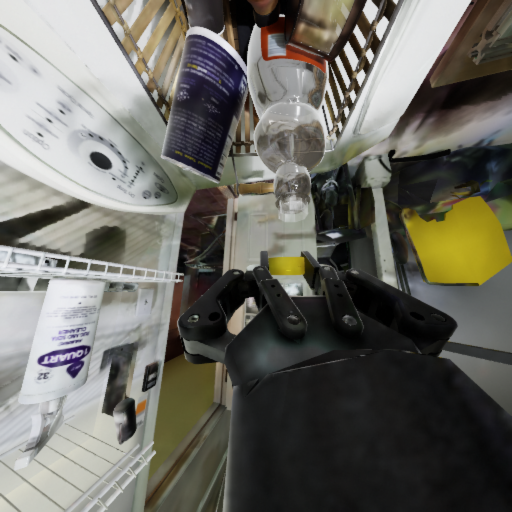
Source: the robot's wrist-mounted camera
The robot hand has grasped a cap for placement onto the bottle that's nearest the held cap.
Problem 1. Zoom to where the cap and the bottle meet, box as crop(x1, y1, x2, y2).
crop(230, 200, 330, 300)
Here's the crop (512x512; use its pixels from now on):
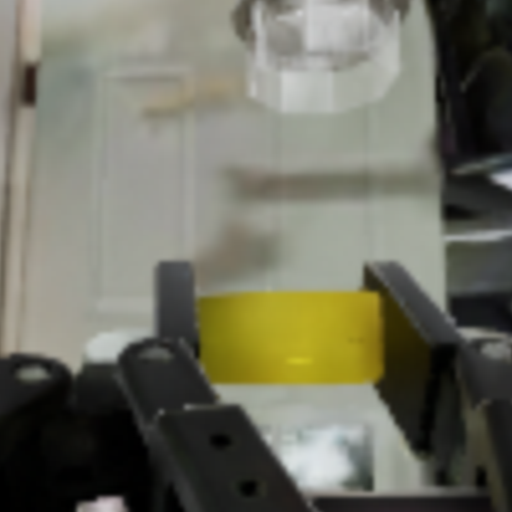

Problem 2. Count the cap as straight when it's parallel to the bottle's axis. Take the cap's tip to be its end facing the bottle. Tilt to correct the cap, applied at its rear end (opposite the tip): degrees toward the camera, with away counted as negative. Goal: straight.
9°

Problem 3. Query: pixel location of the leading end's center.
x=286, y=296

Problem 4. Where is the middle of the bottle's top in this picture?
x=322, y=84

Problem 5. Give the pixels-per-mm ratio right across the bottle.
5.3

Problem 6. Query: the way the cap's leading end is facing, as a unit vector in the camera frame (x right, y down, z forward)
[-0.02, -1.00, 0.07]

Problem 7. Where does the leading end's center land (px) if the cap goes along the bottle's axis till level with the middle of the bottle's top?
x=283, y=96

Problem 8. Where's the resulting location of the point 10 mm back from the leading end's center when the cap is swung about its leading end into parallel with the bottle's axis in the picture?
x=287, y=348

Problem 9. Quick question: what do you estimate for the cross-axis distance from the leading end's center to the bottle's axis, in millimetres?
9
